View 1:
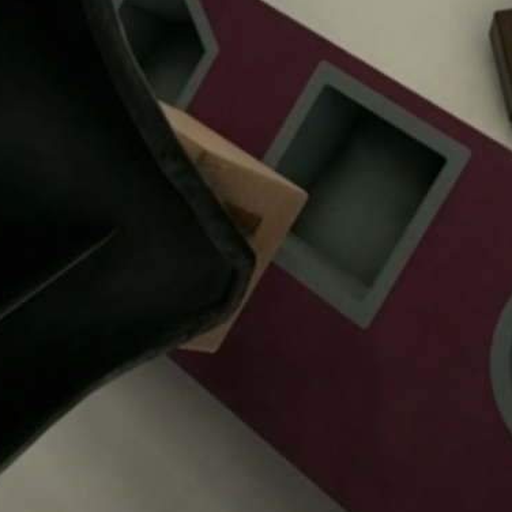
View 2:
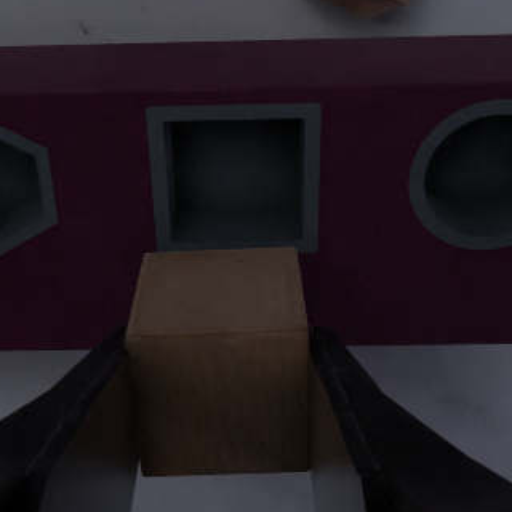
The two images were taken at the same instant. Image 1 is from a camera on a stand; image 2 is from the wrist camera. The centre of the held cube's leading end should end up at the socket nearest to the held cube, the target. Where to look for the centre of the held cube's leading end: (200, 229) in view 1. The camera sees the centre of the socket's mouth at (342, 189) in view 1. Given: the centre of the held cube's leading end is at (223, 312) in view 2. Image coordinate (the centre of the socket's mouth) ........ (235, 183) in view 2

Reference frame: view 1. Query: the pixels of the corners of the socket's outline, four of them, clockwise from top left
(325, 82), (448, 158), (361, 304), (245, 218)
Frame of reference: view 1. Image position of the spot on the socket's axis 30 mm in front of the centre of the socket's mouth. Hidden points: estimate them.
(255, 158)
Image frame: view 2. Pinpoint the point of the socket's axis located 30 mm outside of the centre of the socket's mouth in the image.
(234, 249)
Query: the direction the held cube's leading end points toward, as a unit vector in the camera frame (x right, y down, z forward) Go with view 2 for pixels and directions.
[0.01, -0.41, 0.91]
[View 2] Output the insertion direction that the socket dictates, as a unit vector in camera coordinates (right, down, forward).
[0.01, -0.45, 0.89]
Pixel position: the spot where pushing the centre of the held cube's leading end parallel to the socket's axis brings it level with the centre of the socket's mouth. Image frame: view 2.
(226, 240)
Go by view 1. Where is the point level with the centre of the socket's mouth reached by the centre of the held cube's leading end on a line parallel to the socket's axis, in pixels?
(293, 251)
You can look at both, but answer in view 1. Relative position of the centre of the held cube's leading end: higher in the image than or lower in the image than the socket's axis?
lower
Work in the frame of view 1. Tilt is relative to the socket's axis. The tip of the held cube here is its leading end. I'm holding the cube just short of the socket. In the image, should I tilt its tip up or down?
Up
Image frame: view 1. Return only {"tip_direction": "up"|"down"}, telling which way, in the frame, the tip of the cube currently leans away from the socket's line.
{"tip_direction": "down"}
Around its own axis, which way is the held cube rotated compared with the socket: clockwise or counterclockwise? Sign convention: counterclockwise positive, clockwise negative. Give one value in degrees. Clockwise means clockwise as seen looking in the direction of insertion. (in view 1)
1
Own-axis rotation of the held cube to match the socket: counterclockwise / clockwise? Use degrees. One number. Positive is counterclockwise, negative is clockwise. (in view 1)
-1
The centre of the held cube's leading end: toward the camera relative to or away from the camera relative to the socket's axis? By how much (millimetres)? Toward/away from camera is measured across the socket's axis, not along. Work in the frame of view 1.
away, 7 mm
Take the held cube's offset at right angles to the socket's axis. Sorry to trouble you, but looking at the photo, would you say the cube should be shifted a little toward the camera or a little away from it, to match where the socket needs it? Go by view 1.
toward
